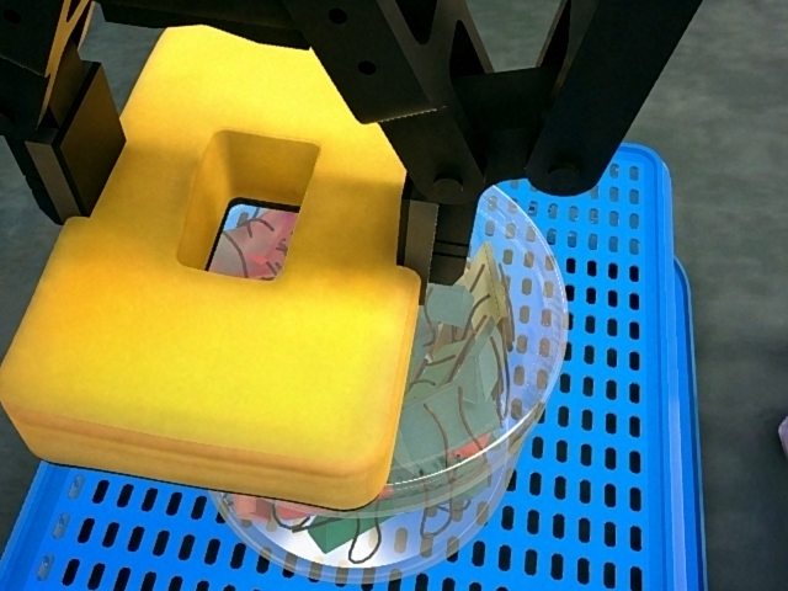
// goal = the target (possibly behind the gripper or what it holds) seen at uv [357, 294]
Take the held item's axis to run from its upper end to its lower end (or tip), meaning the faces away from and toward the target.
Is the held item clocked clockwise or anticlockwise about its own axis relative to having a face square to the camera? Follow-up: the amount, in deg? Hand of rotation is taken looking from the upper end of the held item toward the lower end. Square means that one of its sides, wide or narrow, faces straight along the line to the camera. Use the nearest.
Clockwise, 19°

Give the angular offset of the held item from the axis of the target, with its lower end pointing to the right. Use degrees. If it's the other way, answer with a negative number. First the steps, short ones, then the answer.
Lower end at (266,267)
20 mm back along its center line: (259,210)
If it were straight, that would be at (256,212)
The difference has a component of 2.6 px to the right
At about 4.76 px/mm, that's 2.6 / 4.76 = 0.5 mm
Its upper end leans asin(0.5 / 20) = 1° that way, so its lower end points to the left
So: -1

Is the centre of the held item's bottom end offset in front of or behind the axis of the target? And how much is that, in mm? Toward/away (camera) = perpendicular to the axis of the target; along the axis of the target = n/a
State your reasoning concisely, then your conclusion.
Lower end at (266,267), target at (357,294)
Gap along the axis ≈ 4.2 mm
Pushed straight on, it lands at (267,277)
Its miss has a component of 25.0 px away from the viewer
Scale that way ≈ 3.52 px/mm
Offset = 25.0 / 3.52 = 7.1 mm
So: Behind, 7.1 mm

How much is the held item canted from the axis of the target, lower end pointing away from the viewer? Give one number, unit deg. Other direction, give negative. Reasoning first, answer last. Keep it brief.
Lower end at (266,267)
20 mm back along its center line: (259,210)
If it were straight, that would be at (256,212)
The difference has a component of 1.6 px away from the viewer
At about 3.65 px/mm, that's 1.6 / 3.65 = 0.4 mm
Its upper end leans asin(0.4 / 20) = 1° that way, so its lower end points toward the viewer
So: -1

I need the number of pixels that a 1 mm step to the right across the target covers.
4.3

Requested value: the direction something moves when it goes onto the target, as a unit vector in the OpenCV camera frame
[-0.03, 0.56, 0.83]

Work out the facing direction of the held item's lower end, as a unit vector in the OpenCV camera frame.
[-0.05, 0.58, 0.82]

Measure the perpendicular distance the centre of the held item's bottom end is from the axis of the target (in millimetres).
21.6 mm
